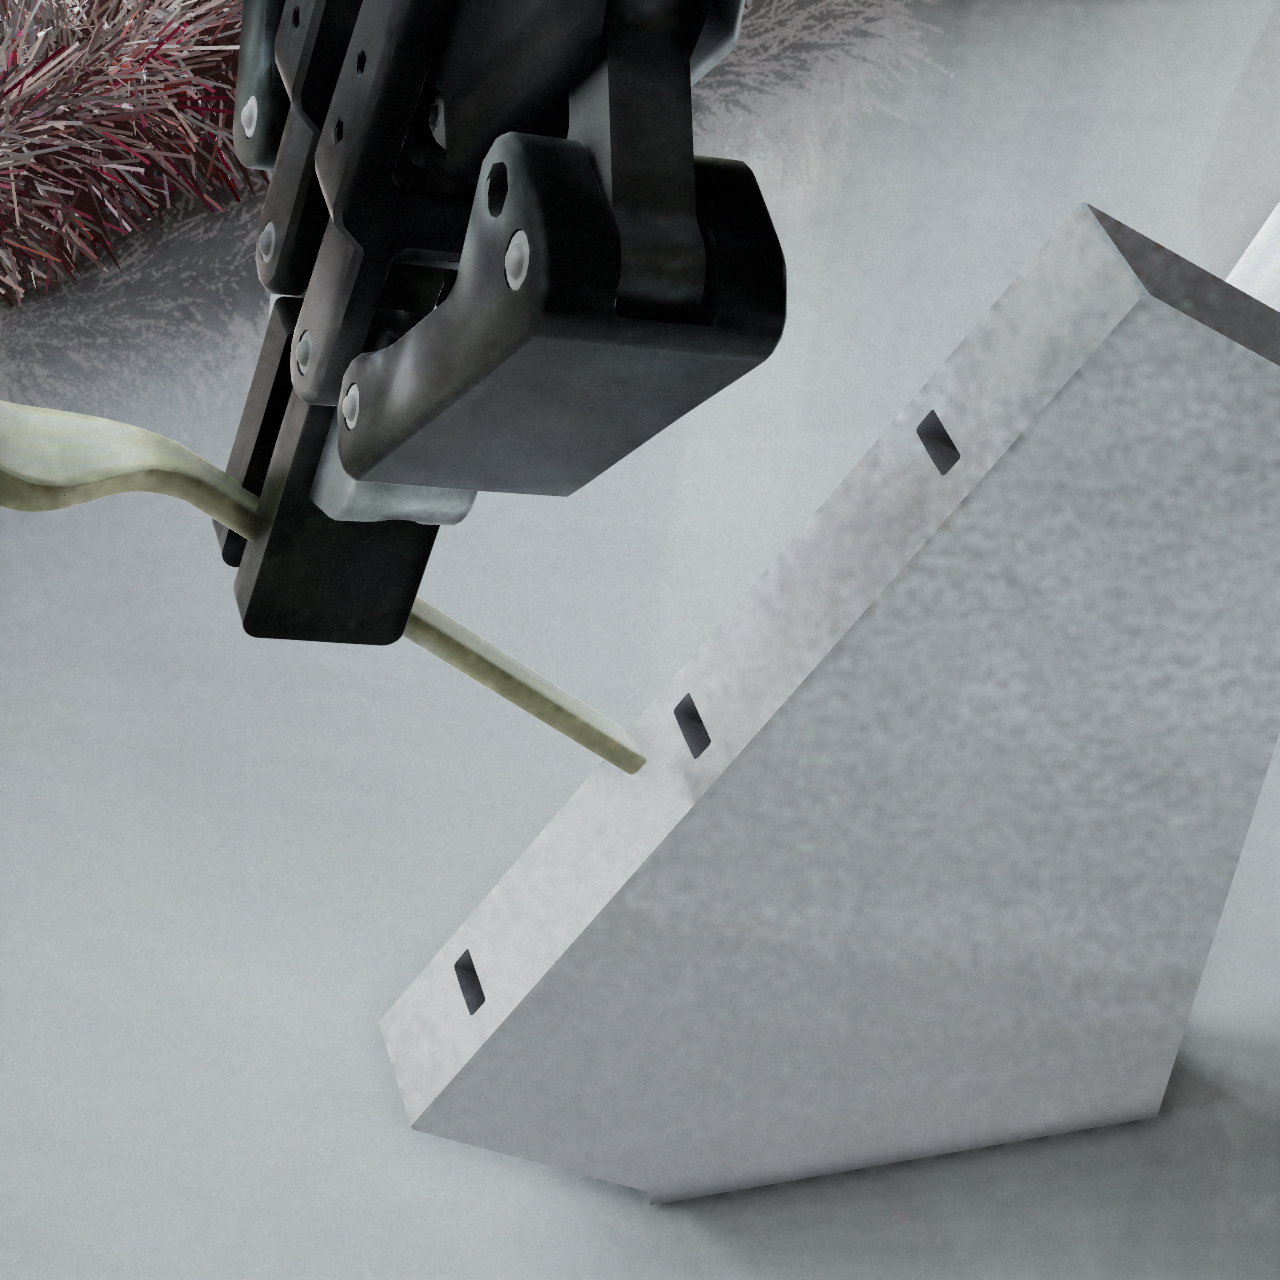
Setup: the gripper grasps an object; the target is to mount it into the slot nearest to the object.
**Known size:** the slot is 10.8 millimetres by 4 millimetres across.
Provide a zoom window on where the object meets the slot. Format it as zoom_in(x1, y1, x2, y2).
zoom_in(370, 600, 730, 960)
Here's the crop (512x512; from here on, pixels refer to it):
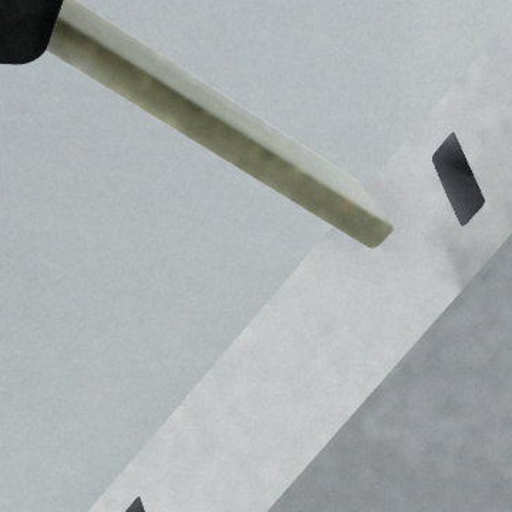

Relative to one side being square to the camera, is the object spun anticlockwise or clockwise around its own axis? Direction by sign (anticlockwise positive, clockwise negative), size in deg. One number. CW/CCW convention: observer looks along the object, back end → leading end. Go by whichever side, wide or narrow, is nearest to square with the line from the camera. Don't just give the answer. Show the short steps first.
Across its leading end, its midline runs from (356, 228) to (376, 204)
Square to the camera, that would run from (358, 229) to (374, 203)
So it's rolled about 14° clockwise
Answer: -14

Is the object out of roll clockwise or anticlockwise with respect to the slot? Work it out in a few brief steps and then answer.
Across its leading end, its midline runs from (356, 228) to (376, 204)
Matched to the slot, that would run from (355, 226) to (377, 206)
So it's rolled about 11° anticlockwise
Answer: Anticlockwise

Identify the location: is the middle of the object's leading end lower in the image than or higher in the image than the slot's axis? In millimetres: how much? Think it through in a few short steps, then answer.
Leading end at (366, 216), slot at (457, 179)
Gap along the axis ≈ 9.8 mm
Pushed straight in, it lands at (441, 244)
Its miss has a component of 66.0 px toward the bottom of the picture
Scale that way ≈ 10.07 px/mm
Offset = 66.0 / 10.07 = 6.6 mm
Answer: Lower, 6.6 mm

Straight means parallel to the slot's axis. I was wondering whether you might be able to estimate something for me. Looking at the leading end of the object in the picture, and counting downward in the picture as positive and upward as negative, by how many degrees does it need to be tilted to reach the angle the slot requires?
-9°

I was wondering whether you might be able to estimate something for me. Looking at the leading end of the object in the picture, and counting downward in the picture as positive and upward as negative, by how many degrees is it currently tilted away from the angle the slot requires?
+9°

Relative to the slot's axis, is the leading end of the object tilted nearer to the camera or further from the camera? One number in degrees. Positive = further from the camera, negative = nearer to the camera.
5

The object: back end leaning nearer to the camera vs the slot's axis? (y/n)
Yes

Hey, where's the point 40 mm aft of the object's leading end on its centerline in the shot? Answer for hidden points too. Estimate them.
(89, 43)

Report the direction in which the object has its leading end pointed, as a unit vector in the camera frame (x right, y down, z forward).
[0.64, 0.42, 0.64]

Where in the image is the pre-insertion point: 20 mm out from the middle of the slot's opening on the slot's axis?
(303, 121)

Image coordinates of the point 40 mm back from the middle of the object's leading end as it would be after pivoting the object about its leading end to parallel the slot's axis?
(40, 95)
